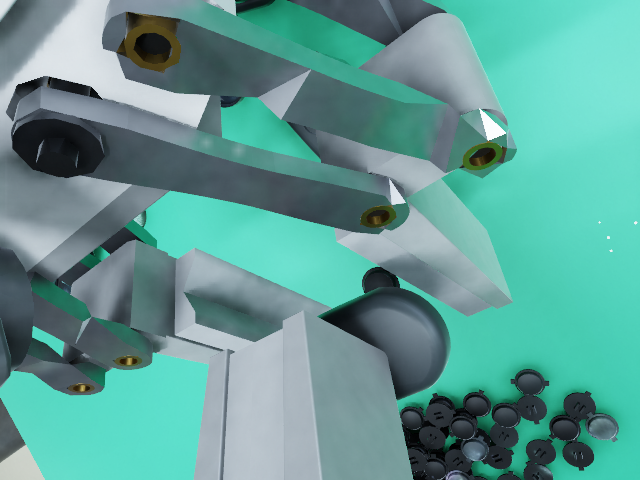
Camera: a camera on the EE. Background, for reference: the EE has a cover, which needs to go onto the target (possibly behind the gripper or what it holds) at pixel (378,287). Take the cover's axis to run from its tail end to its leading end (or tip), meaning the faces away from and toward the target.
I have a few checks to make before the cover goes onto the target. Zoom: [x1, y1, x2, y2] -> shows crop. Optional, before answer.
[180, 120, 540, 480]
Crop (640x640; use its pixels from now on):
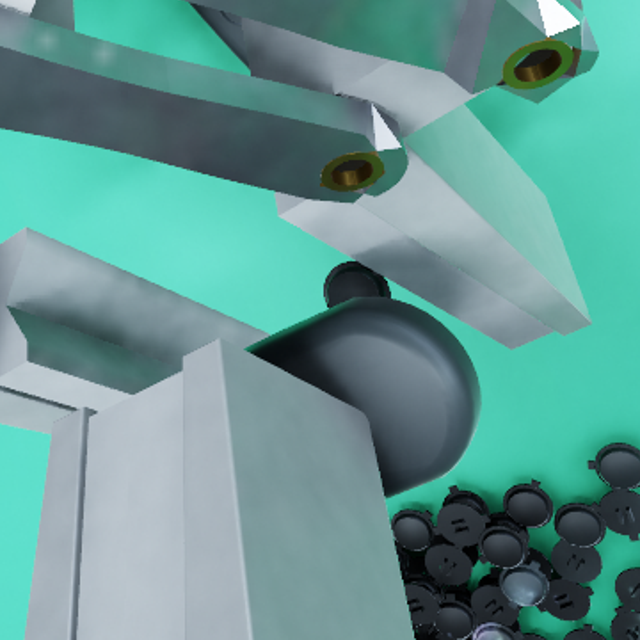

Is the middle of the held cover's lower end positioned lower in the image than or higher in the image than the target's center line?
Higher

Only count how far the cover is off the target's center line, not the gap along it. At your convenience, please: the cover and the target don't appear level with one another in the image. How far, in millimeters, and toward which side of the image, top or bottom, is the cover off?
Toward the top, 5.4 mm

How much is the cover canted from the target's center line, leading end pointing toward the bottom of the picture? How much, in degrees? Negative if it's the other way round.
0

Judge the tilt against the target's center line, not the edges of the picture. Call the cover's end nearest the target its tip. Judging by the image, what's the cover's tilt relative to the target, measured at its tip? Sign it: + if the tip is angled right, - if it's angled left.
2°

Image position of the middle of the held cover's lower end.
(294, 425)

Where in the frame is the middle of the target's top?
(352, 298)

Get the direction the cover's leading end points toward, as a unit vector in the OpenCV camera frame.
[0.42, -0.27, 0.87]

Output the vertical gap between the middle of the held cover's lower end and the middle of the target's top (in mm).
51.0

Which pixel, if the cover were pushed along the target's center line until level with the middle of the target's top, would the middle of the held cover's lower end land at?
(406, 275)
